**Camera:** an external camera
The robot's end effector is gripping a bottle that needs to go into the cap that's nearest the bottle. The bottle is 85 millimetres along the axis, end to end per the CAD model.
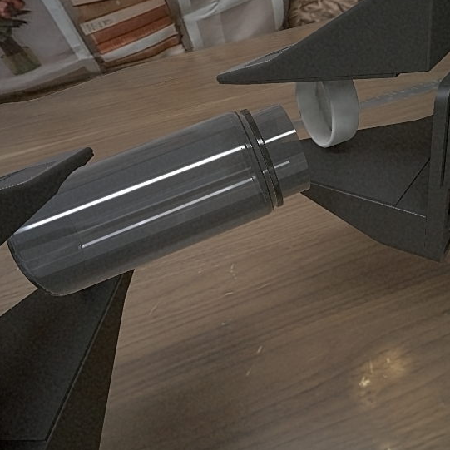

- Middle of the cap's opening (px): (312, 105)
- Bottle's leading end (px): (291, 147)
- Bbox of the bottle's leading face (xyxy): [274, 103, 310, 189]
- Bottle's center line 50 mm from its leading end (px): (150, 202)
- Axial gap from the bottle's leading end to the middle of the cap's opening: 20 mm
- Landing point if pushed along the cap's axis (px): (344, 128)
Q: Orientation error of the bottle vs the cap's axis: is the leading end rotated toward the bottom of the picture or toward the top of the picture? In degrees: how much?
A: Up, 2°
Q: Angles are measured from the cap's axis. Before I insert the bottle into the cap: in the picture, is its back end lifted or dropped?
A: Dropped
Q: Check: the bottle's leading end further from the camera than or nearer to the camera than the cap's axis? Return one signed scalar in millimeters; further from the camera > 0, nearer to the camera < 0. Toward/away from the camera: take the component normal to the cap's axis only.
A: -23
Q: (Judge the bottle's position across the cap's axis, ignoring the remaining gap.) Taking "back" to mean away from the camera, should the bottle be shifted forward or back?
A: back
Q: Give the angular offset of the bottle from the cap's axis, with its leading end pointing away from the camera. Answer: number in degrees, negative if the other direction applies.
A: -5
